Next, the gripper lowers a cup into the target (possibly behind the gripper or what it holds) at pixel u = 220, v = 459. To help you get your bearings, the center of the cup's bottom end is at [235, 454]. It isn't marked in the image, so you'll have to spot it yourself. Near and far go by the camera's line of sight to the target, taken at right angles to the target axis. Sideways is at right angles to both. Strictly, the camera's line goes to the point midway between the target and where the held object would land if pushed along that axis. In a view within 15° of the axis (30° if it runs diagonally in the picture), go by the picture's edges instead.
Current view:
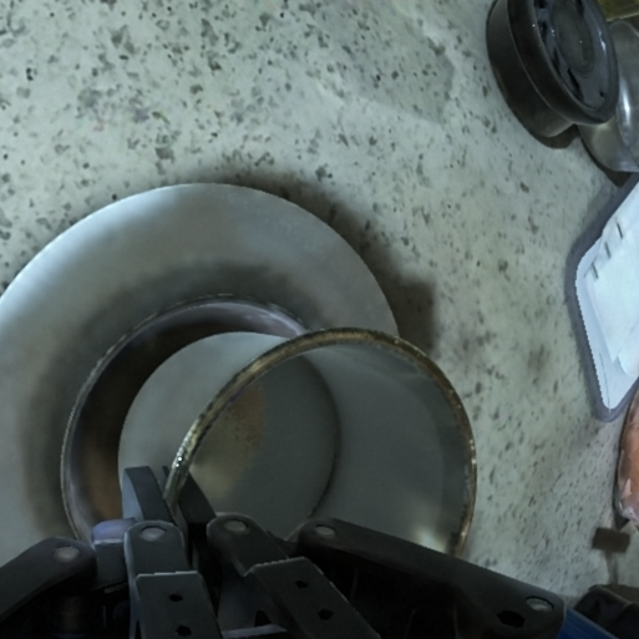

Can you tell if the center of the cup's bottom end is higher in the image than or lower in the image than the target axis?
Higher

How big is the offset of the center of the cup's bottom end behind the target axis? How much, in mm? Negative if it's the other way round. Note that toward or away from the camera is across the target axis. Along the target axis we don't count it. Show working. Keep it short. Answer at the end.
Leading end at [235, 454], target at [220, 459]
Gap along the axis ≈ 17.4 mm
Pushed straight in, it lands at [215, 441]
Its miss has a component of 13.8 px toward the viewer
Scale that way ≈ 2.08 px/mm
Offset = 13.8 / 2.08 = 6.6 mm
Answer: -6.6

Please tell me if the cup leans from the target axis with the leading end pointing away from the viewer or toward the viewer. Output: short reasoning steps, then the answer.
If it were straight, the cup would be seen about 33° from end-on
It's seen about 25° from end-on
Its rear end leans 33 - 25 = 8° toward the viewer, so its leading end points away from the viewer
Answer: Away

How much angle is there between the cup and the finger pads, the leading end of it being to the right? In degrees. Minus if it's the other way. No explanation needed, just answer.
-2
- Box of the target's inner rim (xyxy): [66, 301, 344, 596]
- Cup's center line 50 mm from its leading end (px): [293, 492]
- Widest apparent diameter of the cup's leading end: 238 px
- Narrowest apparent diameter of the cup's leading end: 212 px
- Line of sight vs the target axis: 32°
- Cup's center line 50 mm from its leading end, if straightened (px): [306, 503]
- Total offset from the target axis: 8.3 mm
